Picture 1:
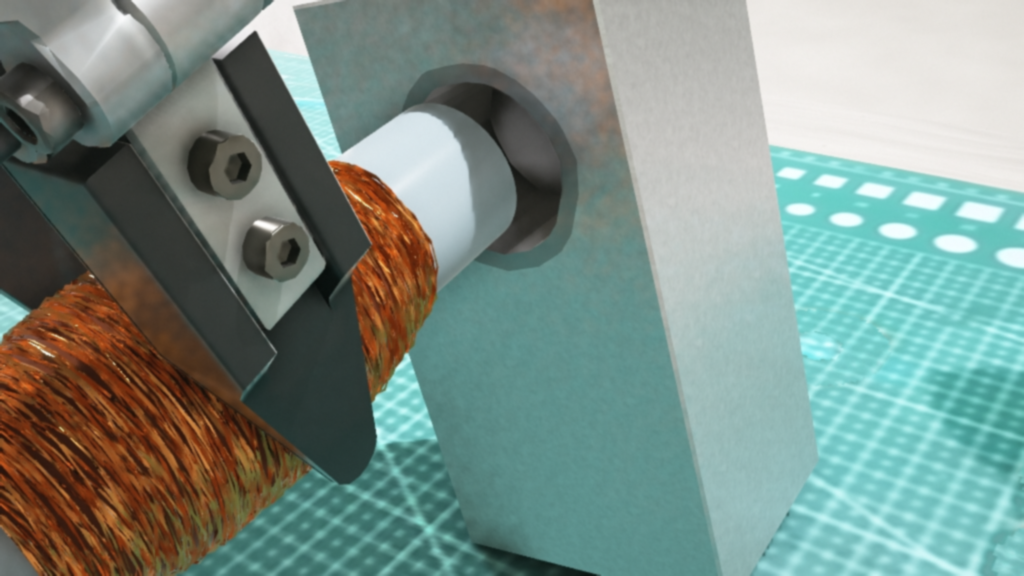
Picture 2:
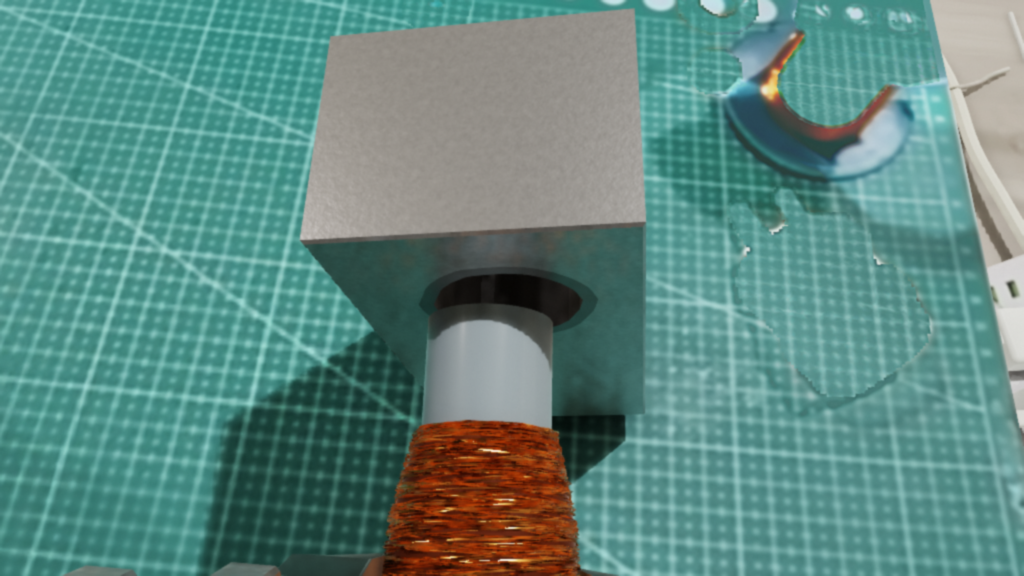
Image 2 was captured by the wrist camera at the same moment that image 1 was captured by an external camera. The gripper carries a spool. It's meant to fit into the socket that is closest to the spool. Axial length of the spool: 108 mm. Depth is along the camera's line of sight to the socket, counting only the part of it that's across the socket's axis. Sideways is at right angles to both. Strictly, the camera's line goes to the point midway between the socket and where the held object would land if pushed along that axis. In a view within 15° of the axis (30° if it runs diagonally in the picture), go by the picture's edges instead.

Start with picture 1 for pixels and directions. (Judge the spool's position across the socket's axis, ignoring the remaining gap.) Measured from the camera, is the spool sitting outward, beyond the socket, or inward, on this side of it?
Outward
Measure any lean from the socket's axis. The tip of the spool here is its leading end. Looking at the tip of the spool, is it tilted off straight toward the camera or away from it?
Toward
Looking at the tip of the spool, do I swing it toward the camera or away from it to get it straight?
Away
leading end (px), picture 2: (490, 322)
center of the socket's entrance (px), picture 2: (508, 304)
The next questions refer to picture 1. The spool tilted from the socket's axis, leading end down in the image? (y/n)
no
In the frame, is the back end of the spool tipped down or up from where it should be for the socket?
down
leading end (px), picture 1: (451, 174)
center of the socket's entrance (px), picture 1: (484, 170)
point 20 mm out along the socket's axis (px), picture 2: (505, 400)
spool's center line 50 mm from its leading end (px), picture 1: (222, 355)
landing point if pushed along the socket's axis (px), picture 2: (491, 303)
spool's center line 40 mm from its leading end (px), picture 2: (482, 531)
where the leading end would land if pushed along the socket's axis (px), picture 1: (466, 165)
